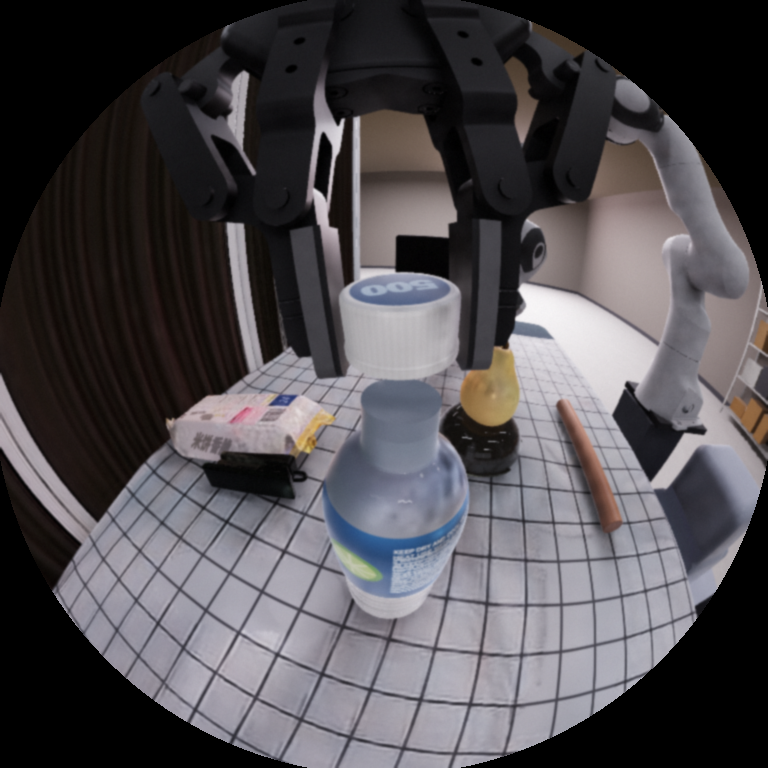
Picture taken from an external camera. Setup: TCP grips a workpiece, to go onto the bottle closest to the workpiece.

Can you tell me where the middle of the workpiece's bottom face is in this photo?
(401, 346)

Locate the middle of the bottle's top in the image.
(401, 397)

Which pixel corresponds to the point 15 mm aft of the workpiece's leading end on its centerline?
(399, 294)

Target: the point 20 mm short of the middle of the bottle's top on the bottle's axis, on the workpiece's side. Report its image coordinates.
(404, 336)

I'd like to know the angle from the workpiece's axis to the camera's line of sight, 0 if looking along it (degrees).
59°

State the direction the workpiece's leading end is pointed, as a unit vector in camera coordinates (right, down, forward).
[0.06, 0.78, 0.62]

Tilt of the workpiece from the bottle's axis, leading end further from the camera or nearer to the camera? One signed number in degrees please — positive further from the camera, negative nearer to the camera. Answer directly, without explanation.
8

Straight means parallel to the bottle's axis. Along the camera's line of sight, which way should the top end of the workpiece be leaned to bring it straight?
Away from the camera

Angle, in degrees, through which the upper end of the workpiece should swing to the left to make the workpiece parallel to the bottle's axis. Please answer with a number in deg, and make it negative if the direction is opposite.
-3

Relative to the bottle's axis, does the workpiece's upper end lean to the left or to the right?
Left

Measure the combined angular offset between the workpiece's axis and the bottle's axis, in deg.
8°
